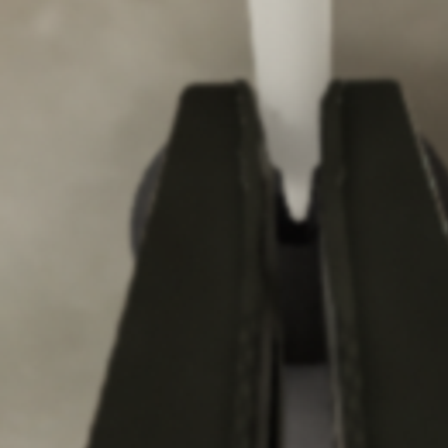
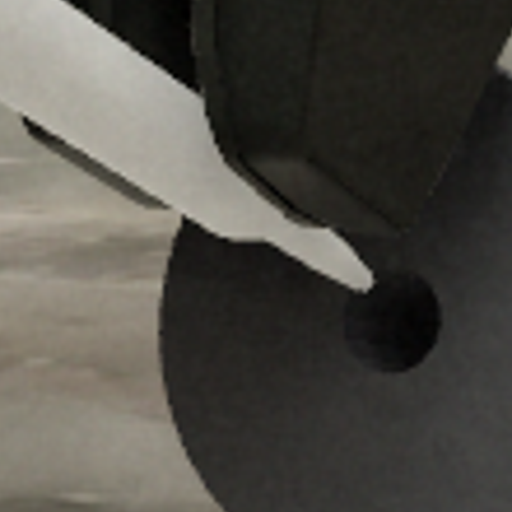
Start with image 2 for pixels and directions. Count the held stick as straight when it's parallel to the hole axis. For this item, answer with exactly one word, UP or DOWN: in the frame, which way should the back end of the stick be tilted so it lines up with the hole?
DOWN

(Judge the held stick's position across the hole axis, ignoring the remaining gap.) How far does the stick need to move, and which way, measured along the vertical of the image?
1.6 mm toward the bottom

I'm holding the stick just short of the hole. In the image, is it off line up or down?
up
